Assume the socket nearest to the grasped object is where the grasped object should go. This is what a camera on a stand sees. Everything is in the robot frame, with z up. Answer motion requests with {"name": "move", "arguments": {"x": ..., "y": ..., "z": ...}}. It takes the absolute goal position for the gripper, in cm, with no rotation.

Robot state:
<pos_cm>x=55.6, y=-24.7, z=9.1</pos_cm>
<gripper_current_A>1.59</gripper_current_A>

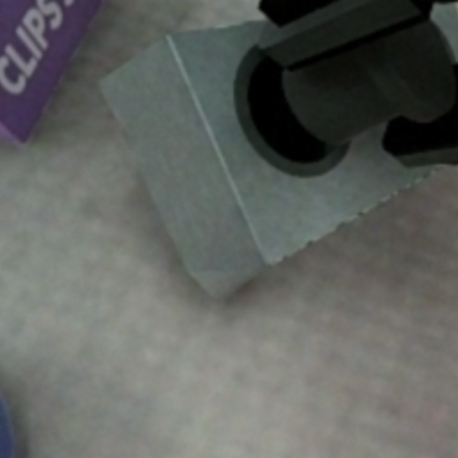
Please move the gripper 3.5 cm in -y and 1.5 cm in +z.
{"name": "move", "arguments": {"x": 55.6, "y": -28.2, "z": 10.6}}
